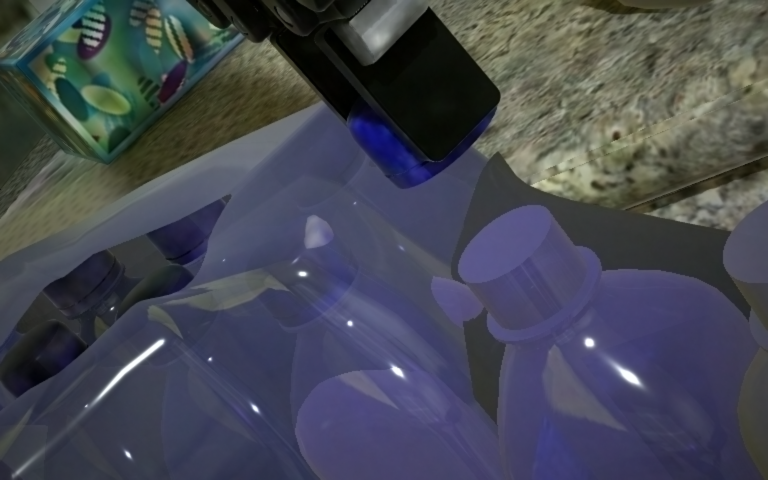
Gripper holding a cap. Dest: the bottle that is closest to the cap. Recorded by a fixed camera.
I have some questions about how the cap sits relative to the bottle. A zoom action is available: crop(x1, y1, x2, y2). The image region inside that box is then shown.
crop(360, 50, 660, 350)
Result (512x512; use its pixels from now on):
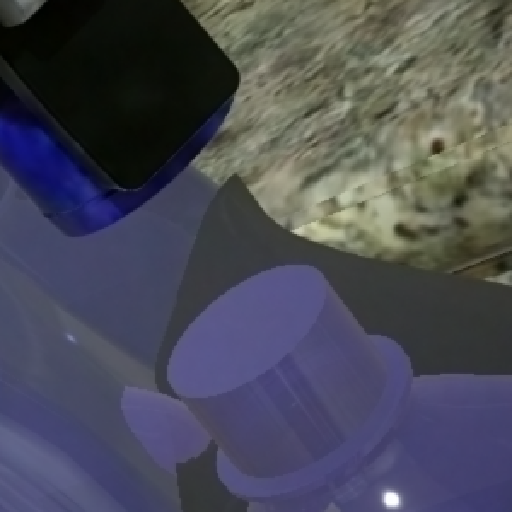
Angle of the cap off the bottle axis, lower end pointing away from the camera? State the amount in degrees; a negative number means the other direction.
-4
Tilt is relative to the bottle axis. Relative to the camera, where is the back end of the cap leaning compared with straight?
Away from the camera
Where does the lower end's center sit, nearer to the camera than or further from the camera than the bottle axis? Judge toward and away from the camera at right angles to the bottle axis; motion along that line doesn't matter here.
further
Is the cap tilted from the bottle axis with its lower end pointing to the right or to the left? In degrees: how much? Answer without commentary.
4 degrees right
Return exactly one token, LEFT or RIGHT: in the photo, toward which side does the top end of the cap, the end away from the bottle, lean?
LEFT
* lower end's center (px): (145, 155)
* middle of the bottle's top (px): (245, 329)
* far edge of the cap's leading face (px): (125, 129)
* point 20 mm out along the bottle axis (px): (164, 223)
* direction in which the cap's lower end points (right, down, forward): [0.65, 0.69, 0.33]
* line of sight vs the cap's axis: 72 degrees
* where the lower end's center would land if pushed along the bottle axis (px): (258, 305)
